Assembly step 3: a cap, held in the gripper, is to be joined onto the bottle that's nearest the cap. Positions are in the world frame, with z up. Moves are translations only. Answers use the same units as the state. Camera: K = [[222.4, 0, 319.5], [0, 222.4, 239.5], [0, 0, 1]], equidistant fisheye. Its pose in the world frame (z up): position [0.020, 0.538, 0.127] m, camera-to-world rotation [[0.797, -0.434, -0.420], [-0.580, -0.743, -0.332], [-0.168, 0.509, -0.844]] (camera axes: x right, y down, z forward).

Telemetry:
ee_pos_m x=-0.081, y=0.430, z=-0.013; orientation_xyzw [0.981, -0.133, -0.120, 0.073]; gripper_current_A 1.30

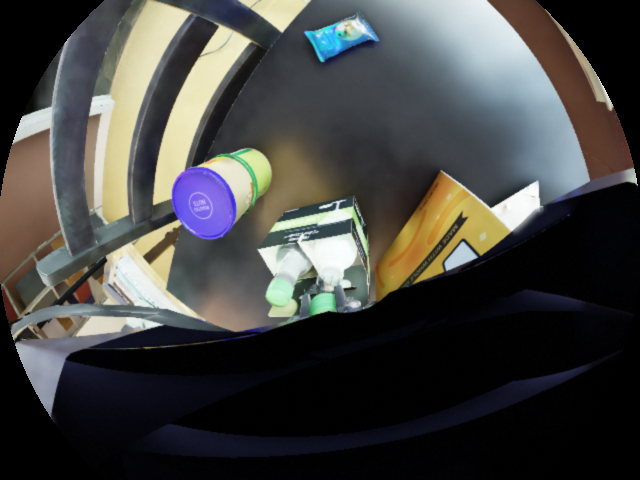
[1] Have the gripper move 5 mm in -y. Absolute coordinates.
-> x=-0.081, y=0.425, z=-0.013
